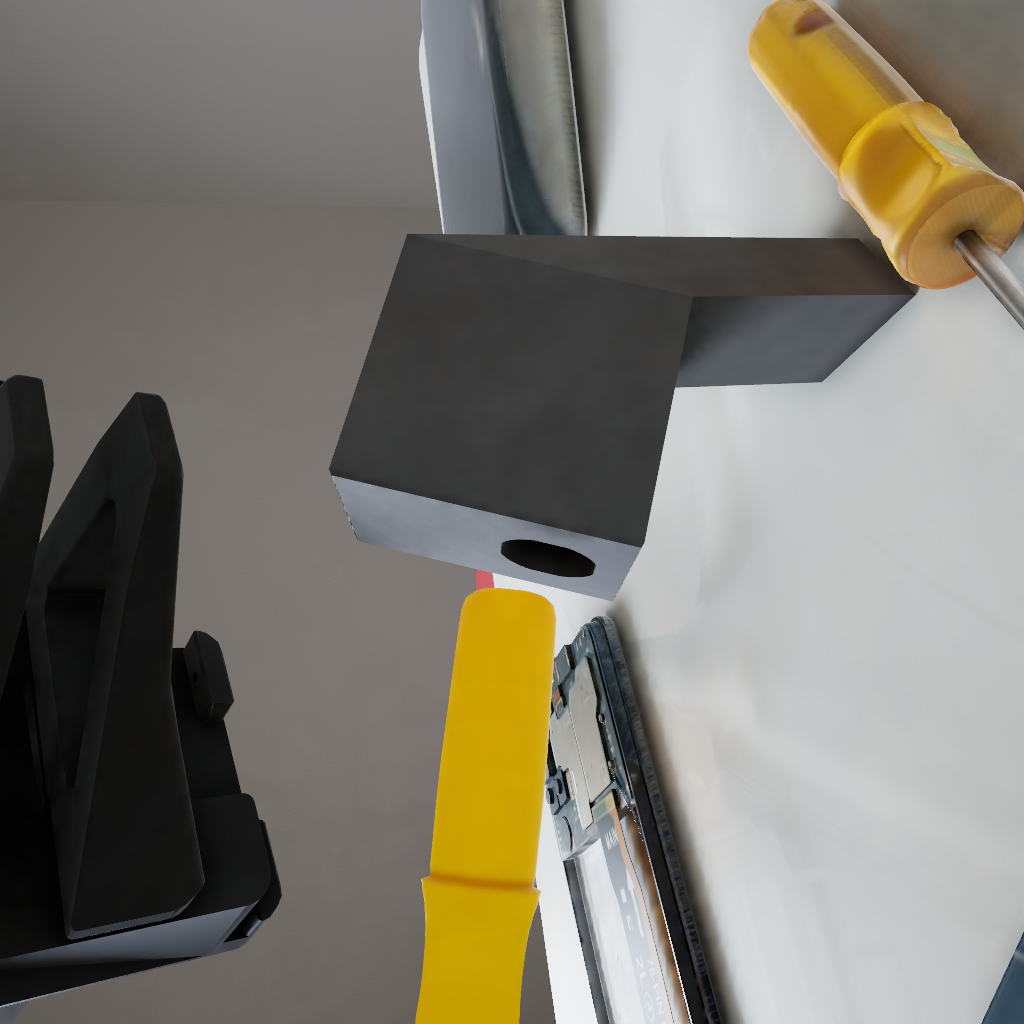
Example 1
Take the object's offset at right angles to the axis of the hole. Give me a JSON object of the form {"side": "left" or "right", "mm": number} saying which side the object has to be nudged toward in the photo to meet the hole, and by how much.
{"side": "right", "mm": 3}
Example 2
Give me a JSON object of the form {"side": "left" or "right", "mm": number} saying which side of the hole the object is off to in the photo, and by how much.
{"side": "left", "mm": 3}
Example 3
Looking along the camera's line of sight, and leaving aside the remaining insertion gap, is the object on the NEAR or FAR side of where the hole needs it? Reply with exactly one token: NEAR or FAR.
NEAR
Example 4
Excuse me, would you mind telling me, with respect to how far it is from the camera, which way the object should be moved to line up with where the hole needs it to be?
Farther from the camera
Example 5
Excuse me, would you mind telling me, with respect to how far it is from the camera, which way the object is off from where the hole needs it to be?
Too near the camera
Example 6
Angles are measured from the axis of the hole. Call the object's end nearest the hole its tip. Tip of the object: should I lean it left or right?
Right.
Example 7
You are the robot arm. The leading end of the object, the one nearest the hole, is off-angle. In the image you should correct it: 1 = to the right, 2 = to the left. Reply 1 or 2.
1
